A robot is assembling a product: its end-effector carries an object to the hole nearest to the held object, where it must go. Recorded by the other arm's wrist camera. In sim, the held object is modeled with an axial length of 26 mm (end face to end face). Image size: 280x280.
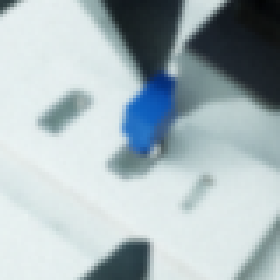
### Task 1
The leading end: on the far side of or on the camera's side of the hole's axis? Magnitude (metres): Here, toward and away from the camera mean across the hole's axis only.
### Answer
0.0040 m to the far side

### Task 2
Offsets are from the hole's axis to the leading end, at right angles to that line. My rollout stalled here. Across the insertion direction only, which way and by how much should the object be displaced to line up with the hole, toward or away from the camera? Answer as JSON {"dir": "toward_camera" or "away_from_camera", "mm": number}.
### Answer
{"dir": "toward_camera", "mm": 4.0}

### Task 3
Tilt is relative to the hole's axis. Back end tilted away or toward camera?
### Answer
toward

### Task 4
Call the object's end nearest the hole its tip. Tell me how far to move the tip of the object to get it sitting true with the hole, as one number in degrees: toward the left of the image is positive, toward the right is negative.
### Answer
-6.8°

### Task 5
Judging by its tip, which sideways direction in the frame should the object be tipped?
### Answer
Right
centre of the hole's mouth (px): [139, 154]
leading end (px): [150, 137]
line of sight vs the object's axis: 31.7°
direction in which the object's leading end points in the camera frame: [-0.12, 0.61, 0.79]
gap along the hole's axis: 0.0045 m
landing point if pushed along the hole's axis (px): [150, 145]
